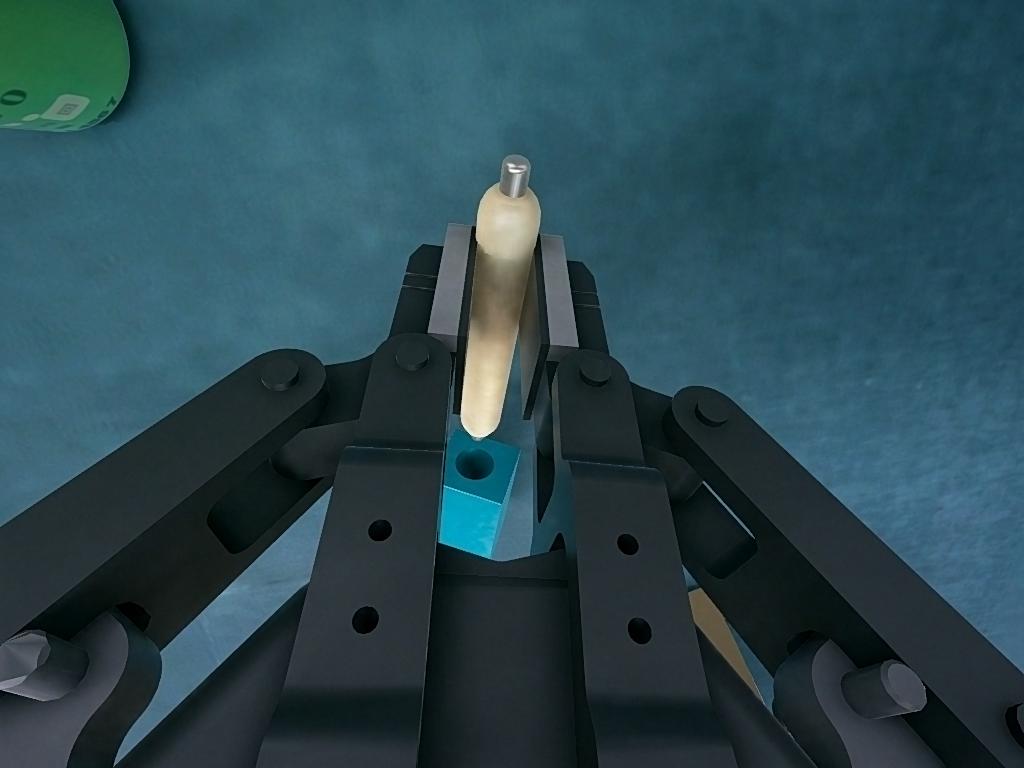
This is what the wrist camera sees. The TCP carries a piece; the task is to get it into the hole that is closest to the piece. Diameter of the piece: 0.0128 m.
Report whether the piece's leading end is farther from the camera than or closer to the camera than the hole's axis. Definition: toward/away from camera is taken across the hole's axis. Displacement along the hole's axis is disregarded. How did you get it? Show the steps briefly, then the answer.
Leading end at x=477, y=437, hole at x=474, y=463
Gap along the axis ≈ 17.5 mm
Pushed straight in, it lands at x=473, y=468
Its miss has a component of 4.7 px closer to the camera
Scale that way ≈ 2.21 px/mm
Offset = 4.7 / 2.21 = 2.1 mm
So: closer

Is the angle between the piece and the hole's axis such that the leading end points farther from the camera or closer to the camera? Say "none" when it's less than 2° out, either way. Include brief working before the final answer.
If it were straight, the piece would be seen about 40° from end-on
It's seen about 31° from end-on
Its tail end leans 40 - 31 = 9° closer to the camera, so its leading end points farther from the camera
So: farther

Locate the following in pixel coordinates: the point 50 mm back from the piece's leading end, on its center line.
x=491, y=339

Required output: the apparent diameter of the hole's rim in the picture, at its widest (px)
39 px

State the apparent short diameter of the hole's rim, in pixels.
31 px

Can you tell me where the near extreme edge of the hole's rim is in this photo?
x=472, y=479

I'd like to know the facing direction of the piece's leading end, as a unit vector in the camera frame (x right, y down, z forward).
[-0.13, 0.60, 0.79]

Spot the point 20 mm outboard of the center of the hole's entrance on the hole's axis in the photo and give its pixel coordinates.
x=479, y=428
